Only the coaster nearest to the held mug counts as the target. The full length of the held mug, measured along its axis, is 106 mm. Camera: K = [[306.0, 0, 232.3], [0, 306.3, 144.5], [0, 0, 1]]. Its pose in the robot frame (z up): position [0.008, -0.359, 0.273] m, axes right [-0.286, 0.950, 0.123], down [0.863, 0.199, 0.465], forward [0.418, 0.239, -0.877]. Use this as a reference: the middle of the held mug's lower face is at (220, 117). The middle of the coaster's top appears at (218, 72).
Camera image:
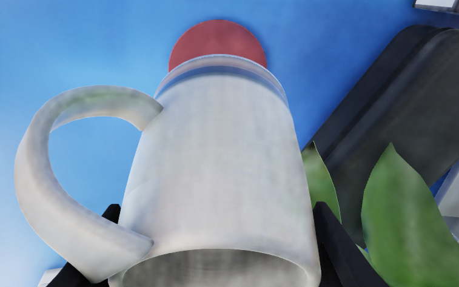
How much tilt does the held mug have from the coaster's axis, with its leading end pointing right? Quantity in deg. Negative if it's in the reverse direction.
8.5
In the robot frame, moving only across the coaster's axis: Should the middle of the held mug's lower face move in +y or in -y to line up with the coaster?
+y
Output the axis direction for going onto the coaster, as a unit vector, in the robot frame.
[0.00, 0.00, -1.00]
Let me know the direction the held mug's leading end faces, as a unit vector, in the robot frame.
[-0.27, 0.02, -0.96]
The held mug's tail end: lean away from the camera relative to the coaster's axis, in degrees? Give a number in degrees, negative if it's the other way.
12.9
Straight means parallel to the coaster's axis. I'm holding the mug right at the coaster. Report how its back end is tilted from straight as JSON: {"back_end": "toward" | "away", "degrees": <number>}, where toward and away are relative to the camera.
{"back_end": "away", "degrees": 12.9}
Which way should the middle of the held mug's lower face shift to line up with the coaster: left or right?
Right
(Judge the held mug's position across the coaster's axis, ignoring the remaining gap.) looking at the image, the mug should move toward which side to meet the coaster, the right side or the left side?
the right side
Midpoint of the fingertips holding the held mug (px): (217, 210)
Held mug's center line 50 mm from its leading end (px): (220, 180)
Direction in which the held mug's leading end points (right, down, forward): [-0.03, -0.67, 0.74]
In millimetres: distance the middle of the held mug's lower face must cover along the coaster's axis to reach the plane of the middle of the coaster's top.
Unclear from this far: about 92 to 121 mm. A closer look would help.
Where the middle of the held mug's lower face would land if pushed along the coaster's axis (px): (210, 73)
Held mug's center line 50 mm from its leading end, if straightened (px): (230, 159)
